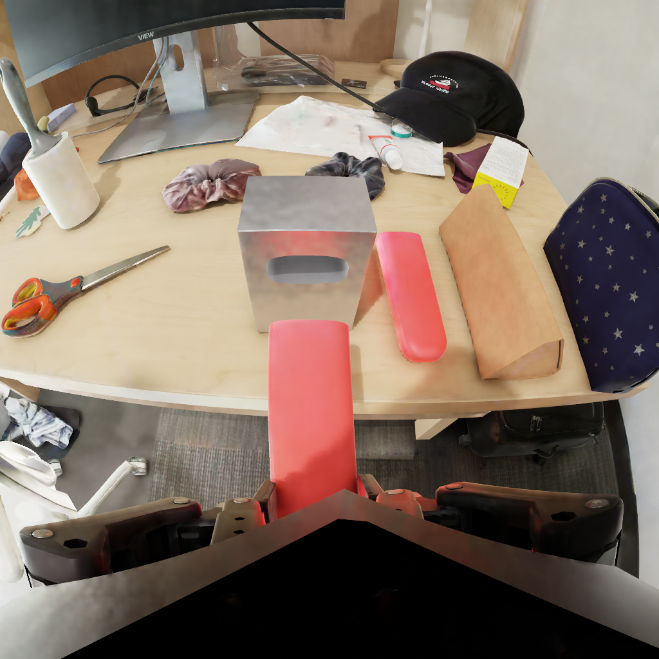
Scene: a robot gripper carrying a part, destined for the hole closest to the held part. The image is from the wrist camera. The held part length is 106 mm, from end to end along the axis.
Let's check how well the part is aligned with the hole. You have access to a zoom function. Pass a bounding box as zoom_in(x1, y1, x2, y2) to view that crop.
zoom_in(130, 190, 480, 540)
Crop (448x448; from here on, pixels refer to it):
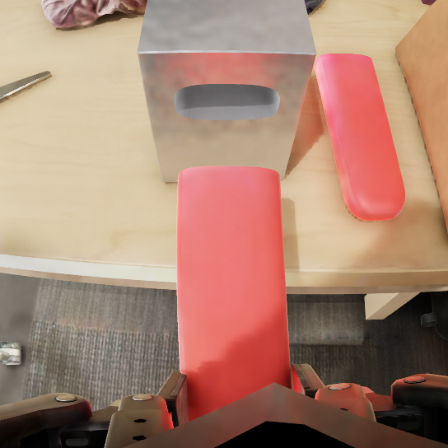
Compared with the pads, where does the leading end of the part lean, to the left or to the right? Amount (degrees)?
Right, 1 degree
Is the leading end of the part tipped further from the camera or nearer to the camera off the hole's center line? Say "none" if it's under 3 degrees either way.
none
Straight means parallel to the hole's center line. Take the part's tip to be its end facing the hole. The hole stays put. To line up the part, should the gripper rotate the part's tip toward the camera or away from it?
Rotate the tip 2° toward the camera.
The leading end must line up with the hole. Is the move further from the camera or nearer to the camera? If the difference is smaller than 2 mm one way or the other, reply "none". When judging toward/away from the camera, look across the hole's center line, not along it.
Nearer
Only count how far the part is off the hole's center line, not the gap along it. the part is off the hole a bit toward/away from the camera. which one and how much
away, 10 mm
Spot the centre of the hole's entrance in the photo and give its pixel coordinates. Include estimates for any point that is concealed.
(227, 102)
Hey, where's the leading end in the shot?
(229, 179)
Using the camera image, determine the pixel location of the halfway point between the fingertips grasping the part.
(242, 397)
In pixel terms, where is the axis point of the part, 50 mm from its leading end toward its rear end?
(232, 295)
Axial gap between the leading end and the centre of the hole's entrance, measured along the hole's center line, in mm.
33 mm
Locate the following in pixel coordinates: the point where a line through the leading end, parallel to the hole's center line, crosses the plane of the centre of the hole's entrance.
(227, 116)
